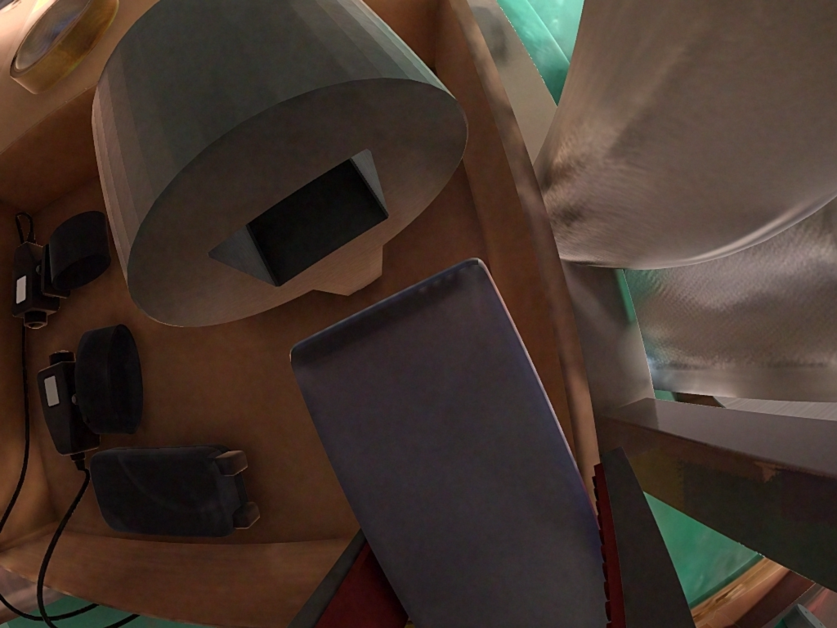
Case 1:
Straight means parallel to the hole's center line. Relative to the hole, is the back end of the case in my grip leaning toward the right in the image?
No
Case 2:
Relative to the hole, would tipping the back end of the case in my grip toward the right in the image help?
Yes
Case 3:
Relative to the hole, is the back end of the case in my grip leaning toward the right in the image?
No
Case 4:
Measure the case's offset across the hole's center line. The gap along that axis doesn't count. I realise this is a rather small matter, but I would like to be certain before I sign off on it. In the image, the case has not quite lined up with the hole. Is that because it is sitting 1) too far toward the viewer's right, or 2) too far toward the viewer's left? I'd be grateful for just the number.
1
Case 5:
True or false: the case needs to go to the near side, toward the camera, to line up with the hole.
False
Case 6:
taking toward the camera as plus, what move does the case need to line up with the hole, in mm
-4.4 mm
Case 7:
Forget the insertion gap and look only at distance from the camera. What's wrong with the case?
Too close to the camera.
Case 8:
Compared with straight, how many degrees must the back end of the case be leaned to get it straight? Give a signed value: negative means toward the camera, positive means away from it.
+5°
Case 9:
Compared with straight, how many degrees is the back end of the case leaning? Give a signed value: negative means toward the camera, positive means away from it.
-5°
